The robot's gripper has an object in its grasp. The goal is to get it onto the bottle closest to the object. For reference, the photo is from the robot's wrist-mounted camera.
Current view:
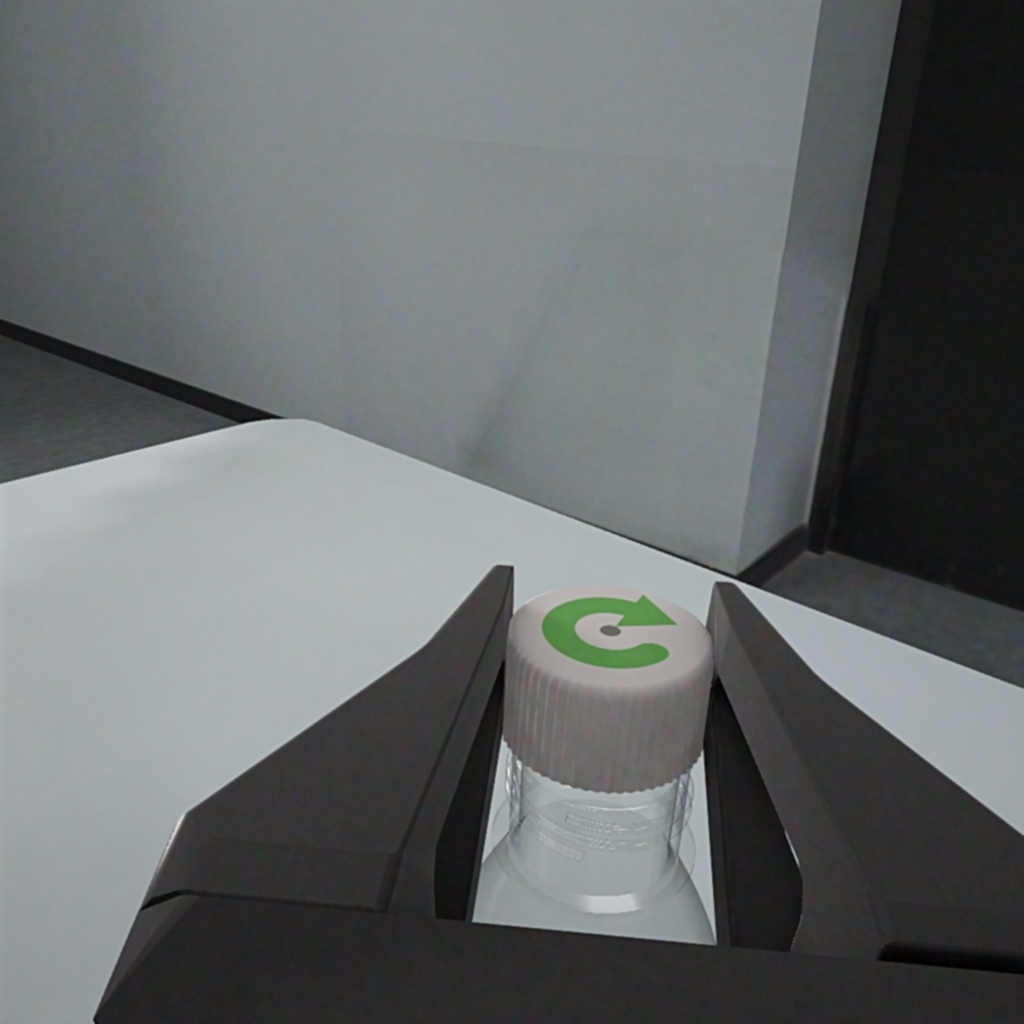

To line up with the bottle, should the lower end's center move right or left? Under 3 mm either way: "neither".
neither
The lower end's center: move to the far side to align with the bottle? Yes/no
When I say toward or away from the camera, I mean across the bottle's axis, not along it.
no
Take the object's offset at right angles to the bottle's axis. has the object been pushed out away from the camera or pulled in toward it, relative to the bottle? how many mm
pushed out away from the camera, 1.5 mm
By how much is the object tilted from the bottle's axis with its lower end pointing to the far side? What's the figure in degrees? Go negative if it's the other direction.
0.4
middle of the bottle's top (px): (601, 752)
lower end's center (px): (601, 725)
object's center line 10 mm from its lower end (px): (606, 670)
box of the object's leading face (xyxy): [499, 669, 703, 793]
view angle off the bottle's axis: 53.3 degrees
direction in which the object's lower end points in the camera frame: [-0.05, 0.91, 0.41]
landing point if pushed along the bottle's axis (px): (599, 745)
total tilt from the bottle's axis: 0.5 degrees
